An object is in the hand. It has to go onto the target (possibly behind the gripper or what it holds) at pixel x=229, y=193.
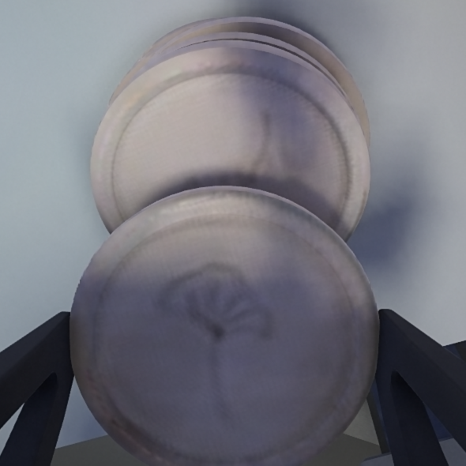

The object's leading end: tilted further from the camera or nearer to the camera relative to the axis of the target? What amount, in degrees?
Further, 23°

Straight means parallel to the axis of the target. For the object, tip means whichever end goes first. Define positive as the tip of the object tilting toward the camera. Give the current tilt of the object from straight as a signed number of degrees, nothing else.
-23

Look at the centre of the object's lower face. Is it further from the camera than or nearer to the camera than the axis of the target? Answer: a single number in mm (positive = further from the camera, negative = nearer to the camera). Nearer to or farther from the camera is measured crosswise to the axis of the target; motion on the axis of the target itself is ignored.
29.4

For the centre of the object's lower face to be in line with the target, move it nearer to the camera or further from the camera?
Nearer
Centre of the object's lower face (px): [224, 330]
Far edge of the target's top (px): [225, 298]
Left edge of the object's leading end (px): [78, 324]
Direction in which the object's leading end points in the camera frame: [0.01, -0.15, 0.99]
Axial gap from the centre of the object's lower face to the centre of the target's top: 23.9 mm
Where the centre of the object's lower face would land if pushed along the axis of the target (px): [227, 274]
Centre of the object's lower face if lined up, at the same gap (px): [227, 242]
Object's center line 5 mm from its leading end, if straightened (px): [224, 345]
